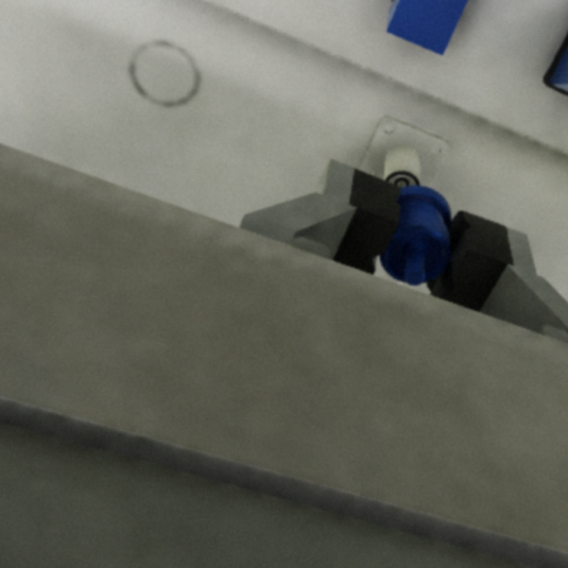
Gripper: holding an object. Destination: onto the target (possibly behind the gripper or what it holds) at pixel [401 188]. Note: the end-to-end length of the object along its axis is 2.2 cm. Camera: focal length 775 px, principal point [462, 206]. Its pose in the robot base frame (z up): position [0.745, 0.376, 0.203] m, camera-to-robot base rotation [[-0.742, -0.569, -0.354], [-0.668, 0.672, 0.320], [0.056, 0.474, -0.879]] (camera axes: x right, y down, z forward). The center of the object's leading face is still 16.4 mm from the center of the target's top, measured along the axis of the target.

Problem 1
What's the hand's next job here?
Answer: Tilt the object's back end 2.3 degrees toward the viewer, pivoting on its leading end. Shift the object 3.0 mm to the left and 2.2 mm away from the viewer. Then guide it straight on.
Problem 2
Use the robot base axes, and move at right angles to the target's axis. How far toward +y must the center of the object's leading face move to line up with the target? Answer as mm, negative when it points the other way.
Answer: 3.7
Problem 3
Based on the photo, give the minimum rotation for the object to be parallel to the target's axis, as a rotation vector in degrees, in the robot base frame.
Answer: [2, 1, 0]
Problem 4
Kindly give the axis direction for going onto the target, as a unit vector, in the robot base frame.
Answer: [0.00, 0.00, -1.00]
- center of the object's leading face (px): [415, 215]
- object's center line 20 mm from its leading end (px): [414, 271]
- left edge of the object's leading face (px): [379, 214]
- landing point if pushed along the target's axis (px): [415, 179]
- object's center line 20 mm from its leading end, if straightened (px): [415, 268]
